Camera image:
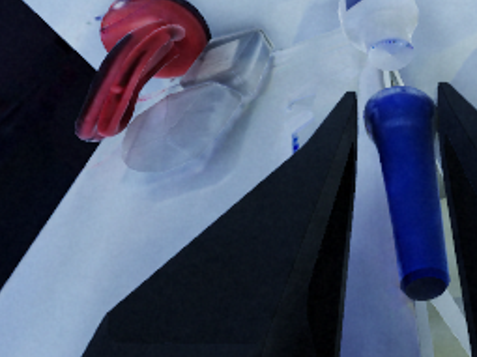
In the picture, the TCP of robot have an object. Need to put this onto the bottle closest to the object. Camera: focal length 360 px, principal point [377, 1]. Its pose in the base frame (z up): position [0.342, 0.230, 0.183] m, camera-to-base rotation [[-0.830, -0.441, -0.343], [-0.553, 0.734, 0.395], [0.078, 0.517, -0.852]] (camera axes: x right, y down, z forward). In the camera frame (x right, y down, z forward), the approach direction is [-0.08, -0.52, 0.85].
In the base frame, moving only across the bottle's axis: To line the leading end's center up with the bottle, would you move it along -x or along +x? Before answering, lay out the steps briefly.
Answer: Move right ≈ 0.4 mm, along [-0.74, -0.67, 0.00]
Move to the far side ≈ 2.1 mm, along [-0.67, 0.74, 0.00]
x: 0.4 × -0.74 + 2.1 × -0.67 = -1.7 mm
So: -x

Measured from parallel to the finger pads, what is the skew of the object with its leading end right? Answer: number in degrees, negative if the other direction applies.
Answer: -4

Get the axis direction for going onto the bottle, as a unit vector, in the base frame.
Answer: [0.00, 0.00, -1.00]

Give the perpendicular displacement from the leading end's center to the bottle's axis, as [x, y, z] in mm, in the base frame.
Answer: [-1.7, 1.3, 0.0]

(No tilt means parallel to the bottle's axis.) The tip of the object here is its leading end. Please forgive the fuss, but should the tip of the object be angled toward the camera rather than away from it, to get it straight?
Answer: Yes

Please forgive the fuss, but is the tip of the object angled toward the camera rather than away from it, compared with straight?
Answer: No

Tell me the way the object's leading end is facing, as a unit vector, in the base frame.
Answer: [-0.08, 0.08, -0.99]

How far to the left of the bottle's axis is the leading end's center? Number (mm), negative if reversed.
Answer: 0.4
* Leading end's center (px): [399, 112]
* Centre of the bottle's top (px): [391, 54]
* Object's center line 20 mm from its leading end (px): [407, 165]
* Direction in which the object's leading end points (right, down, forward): [-0.05, -0.42, 0.91]
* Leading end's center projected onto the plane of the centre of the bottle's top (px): [389, 50]
